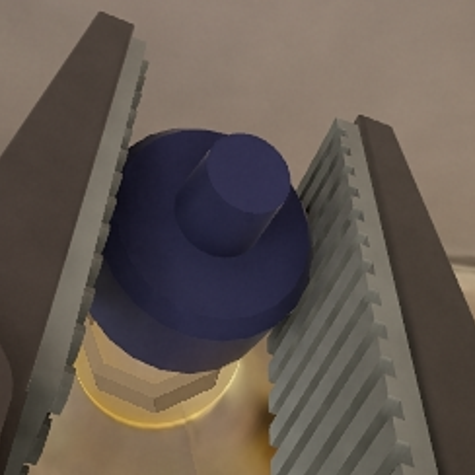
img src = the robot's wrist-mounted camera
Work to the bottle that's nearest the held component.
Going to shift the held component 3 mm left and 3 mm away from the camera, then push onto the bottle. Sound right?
Not yet. That move goes the wrong way. Swing the held component's back end 18° left, pivoting on its lower end. Shift the held component 3 mm left and 3 mm toward the camera. Then slide it straight on.

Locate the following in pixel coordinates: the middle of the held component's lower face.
(180, 264)

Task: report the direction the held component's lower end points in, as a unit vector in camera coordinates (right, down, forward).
[-0.35, 0.62, 0.70]

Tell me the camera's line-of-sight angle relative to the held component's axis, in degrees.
30°

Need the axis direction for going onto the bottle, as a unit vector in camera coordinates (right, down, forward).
[-0.06, 0.62, 0.78]

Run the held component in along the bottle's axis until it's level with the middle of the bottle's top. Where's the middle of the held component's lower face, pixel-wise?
(180, 284)

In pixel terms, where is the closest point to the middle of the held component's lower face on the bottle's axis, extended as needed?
(156, 291)

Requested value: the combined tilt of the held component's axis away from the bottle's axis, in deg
18°
